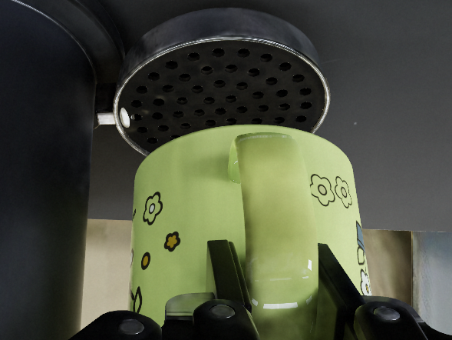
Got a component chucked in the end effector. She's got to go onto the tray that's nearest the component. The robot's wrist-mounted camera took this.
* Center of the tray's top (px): [211, 114]
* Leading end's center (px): [241, 181]
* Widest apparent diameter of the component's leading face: 217 px
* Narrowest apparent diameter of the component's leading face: 102 px
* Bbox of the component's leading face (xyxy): [135, 122, 352, 225]
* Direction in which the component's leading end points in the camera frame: [0.01, -0.90, 0.45]
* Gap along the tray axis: 0.033 m
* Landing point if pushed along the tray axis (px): [236, 112]

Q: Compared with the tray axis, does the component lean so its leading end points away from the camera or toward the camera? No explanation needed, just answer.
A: Toward

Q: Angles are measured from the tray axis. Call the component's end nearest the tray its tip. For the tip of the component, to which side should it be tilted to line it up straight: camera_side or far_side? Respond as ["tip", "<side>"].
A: ["tip", "far_side"]

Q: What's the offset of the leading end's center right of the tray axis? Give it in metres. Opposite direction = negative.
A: 0.010

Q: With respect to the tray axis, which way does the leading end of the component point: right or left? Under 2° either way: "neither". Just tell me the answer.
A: neither
